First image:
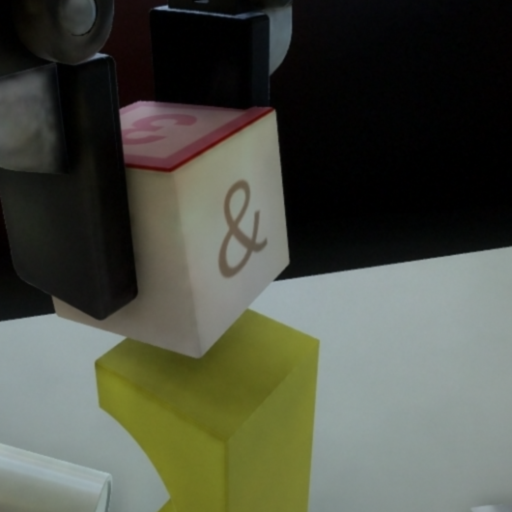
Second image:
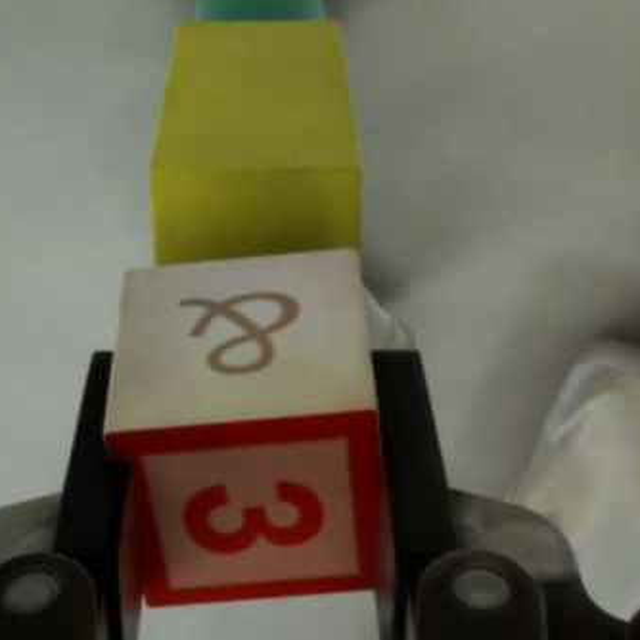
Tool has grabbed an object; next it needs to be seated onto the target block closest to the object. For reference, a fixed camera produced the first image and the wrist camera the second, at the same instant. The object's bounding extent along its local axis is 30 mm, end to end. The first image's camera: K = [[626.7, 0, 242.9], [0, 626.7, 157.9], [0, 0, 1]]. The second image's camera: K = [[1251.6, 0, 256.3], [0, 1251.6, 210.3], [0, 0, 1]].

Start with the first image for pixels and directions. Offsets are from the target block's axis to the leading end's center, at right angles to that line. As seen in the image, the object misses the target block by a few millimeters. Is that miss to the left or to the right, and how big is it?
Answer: To the left, 5.4 mm
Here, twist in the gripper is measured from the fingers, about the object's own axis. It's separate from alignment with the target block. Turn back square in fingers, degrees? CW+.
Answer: +6°
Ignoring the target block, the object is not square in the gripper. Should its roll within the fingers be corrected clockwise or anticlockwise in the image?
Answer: Clockwise
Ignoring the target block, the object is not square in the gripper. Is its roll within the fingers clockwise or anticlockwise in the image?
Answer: Anticlockwise
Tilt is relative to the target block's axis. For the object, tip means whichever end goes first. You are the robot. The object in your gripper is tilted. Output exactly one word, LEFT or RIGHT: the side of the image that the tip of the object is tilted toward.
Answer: RIGHT
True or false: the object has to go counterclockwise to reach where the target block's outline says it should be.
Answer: False.
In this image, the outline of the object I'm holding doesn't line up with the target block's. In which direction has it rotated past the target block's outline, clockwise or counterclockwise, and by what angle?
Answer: Counterclockwise, 5°.
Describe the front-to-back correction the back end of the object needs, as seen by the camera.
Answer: Leaning toward the camera
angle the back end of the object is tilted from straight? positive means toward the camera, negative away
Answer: -4°
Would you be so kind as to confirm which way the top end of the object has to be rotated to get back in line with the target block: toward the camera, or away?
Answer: Toward
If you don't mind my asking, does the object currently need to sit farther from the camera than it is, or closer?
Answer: closer
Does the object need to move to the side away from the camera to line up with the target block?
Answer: No
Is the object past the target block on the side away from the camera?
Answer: Yes
